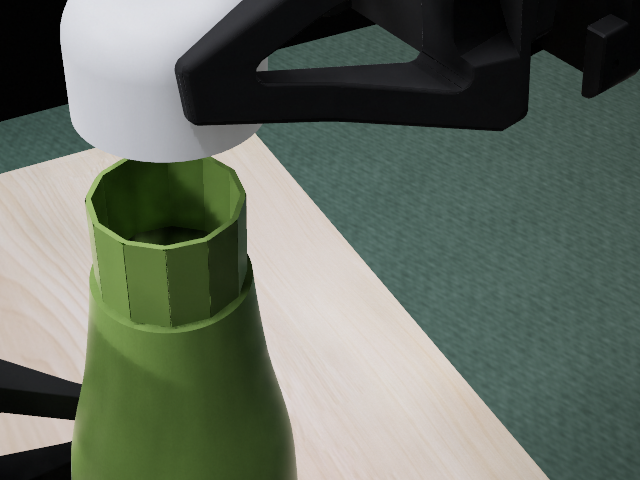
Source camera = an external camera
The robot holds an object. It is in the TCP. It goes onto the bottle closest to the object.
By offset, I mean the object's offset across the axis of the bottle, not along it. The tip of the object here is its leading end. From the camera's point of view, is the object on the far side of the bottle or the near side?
The far side
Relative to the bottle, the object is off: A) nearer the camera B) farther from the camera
B
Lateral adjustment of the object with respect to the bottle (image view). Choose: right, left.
Left
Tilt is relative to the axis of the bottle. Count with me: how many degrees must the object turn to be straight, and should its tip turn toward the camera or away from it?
3.1 degrees, away from the camera.
